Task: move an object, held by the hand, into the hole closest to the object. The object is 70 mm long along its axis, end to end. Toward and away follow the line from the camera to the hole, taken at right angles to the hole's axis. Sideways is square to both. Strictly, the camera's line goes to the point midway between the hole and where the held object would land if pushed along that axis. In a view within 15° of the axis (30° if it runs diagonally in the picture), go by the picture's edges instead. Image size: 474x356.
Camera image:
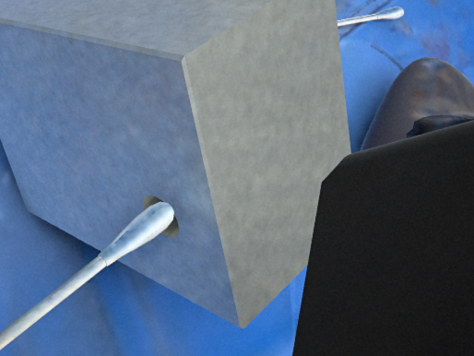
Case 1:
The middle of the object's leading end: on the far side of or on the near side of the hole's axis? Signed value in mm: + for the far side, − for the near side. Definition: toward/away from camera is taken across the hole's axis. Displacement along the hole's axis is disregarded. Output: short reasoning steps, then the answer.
Leading end at (170, 207), hole at (160, 216)
Gap along the axis ≈ 2.3 mm
Pushed straight in, it lands at (179, 200)
Its miss has a component of 25.1 px to the near side
Scale that way ≈ 2.82 px/mm
Offset = 25.1 / 2.82 = 8.9 mm
=> -8.9
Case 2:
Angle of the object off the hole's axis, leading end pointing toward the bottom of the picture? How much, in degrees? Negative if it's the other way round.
0
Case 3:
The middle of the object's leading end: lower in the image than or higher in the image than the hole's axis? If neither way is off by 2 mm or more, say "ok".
ok
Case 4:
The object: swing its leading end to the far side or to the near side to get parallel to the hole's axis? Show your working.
If it were straight, the object would be seen about 61° from end-on
It's seen about 65° from end-on
Its tail end leans 65 - 61 = 4° to the far side, so its leading end points to the near side
=> far side
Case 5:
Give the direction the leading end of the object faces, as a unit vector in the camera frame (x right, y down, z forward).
[0.73, -0.49, 0.47]
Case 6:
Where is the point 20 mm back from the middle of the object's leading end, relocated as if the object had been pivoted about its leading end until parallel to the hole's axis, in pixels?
(79, 278)
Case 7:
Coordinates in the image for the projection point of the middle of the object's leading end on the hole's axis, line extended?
(151, 223)
